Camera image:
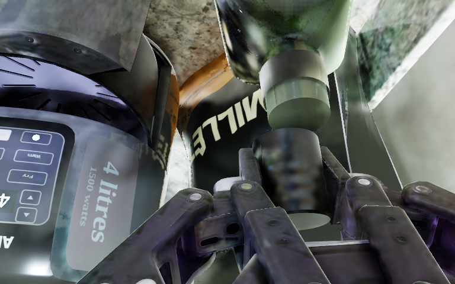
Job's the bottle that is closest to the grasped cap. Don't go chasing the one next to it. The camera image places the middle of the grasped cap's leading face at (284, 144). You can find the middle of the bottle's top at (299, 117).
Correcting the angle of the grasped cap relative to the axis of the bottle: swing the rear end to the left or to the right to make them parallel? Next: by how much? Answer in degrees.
0°
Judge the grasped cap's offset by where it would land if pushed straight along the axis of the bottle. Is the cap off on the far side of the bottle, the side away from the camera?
Yes
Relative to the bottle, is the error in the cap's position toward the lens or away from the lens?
Away from the lens
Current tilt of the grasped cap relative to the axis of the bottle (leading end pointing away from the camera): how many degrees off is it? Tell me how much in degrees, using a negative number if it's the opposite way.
-5
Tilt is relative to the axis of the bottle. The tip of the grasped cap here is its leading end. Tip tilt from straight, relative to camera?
5° toward the camera.
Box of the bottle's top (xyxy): [268, 97, 330, 135]
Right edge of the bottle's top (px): (331, 112)
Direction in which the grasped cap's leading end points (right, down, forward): [-0.04, -0.88, 0.47]
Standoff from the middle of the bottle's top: 4.8 mm
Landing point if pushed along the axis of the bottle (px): (283, 135)
